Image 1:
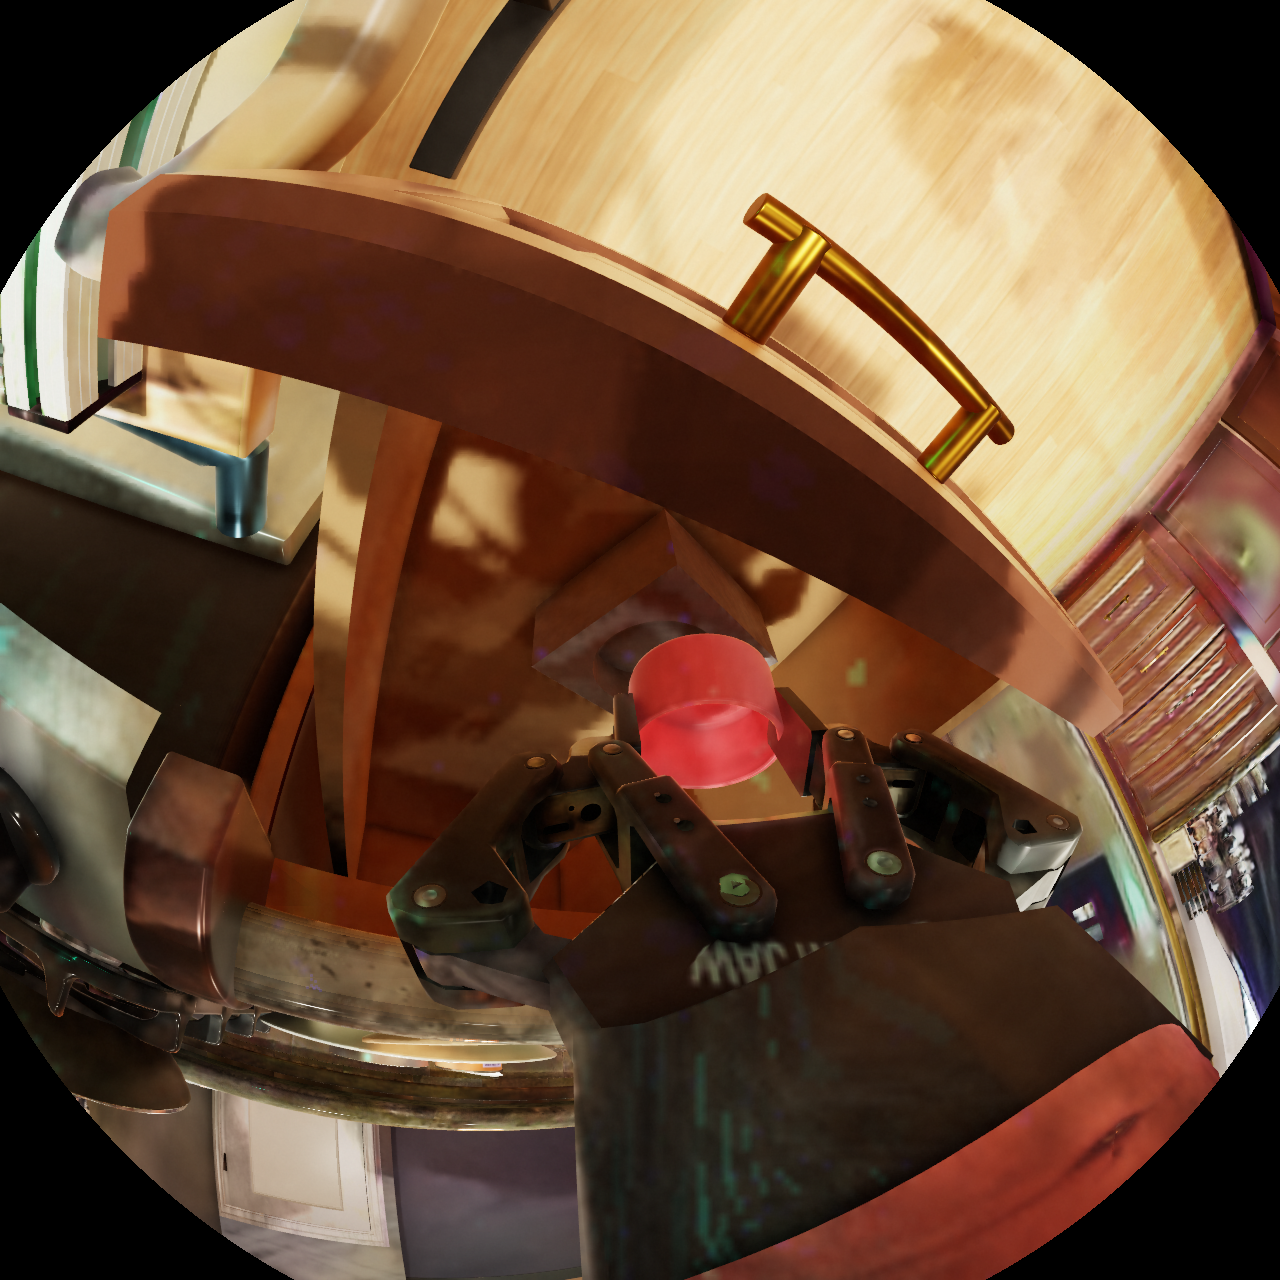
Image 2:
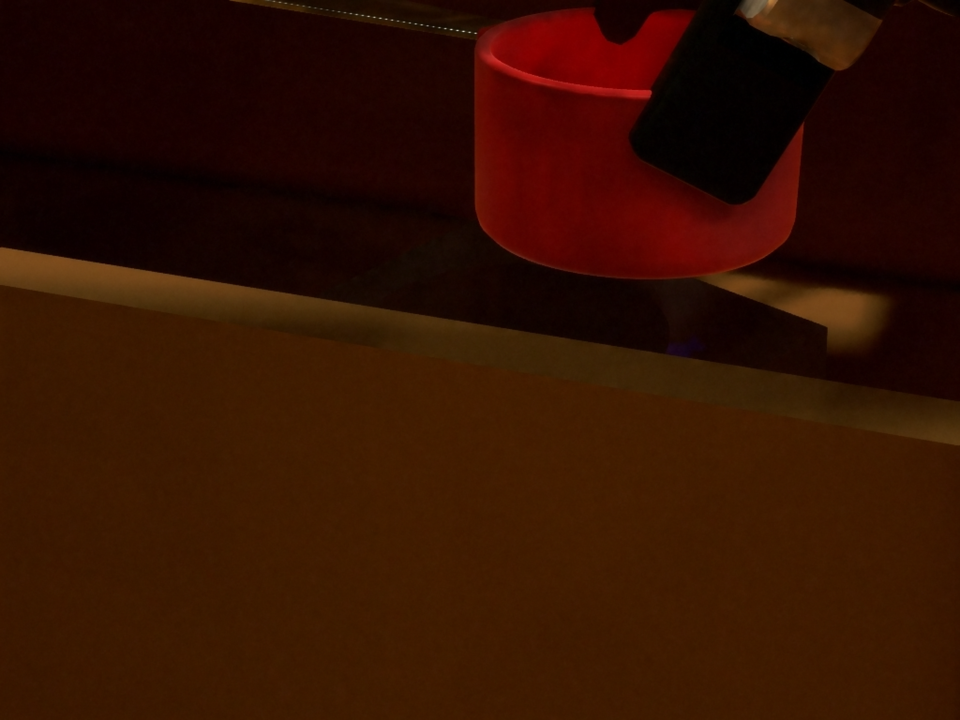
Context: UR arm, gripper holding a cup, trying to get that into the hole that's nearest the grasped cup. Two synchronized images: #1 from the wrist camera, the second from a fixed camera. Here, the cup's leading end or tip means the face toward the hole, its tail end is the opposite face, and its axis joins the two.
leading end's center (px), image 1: (700, 680)
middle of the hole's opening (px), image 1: (657, 666)
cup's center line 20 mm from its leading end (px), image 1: (704, 723)
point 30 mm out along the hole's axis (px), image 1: (665, 724)
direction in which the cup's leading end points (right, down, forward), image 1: [0.01, -0.69, 0.72]
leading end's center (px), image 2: (633, 229)
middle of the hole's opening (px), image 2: (511, 333)
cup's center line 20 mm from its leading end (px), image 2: (638, 113)
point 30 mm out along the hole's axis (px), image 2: (506, 176)
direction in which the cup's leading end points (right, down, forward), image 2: [-0.01, 0.92, 0.39]
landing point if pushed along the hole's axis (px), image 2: (634, 359)
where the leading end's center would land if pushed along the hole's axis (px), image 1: (690, 633)
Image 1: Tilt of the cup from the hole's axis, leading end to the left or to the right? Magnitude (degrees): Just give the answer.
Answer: right, 5 degrees
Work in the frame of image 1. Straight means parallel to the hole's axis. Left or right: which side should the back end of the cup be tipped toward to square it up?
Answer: Right
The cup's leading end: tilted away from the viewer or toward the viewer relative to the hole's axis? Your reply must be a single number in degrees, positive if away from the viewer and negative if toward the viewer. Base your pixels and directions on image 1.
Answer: 4
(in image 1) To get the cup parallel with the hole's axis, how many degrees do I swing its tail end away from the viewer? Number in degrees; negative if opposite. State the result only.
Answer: 4
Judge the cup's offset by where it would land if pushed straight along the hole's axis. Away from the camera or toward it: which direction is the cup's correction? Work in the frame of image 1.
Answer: Away from the camera.
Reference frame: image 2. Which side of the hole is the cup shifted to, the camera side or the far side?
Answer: The camera side, 10.3 mm.
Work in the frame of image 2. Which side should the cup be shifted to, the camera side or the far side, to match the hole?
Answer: The far side, 10.3 mm.
